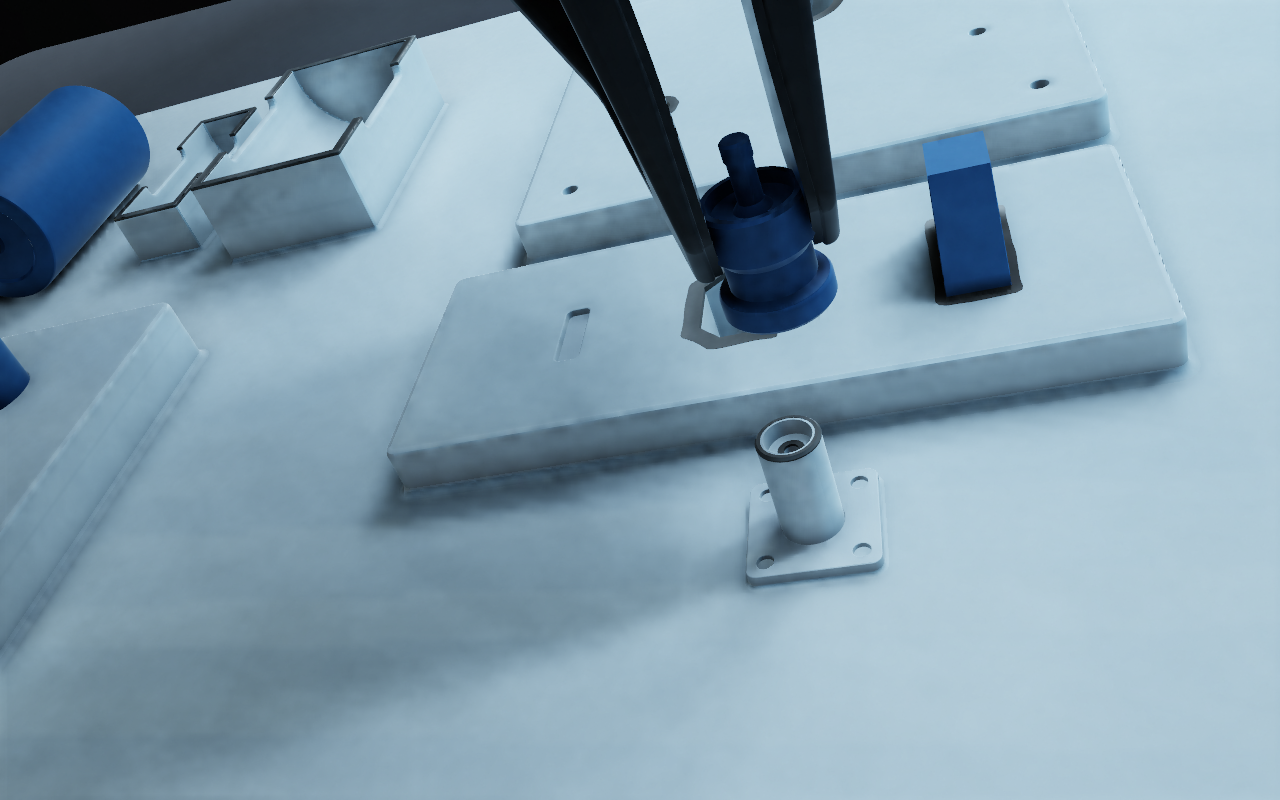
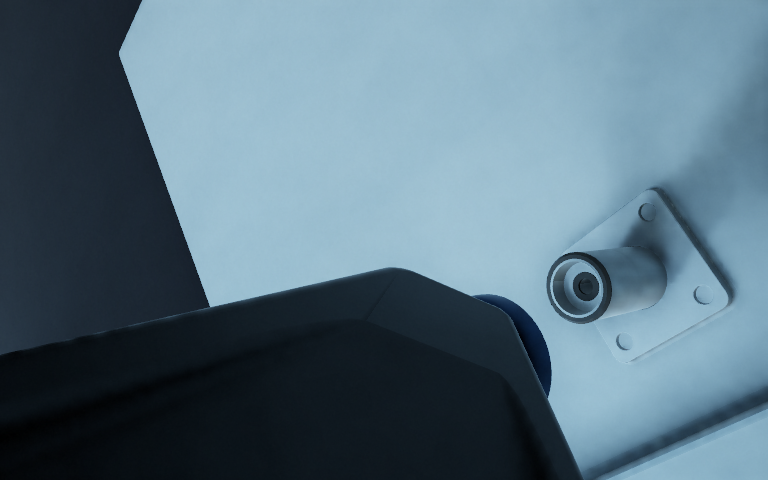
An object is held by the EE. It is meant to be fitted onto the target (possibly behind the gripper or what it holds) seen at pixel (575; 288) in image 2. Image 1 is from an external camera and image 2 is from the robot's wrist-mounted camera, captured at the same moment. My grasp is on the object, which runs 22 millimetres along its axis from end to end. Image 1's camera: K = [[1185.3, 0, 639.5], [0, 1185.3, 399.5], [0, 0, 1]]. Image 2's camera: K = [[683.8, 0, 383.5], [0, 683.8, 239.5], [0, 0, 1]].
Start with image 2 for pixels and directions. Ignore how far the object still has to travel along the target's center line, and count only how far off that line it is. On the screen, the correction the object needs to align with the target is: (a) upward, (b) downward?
(a) upward
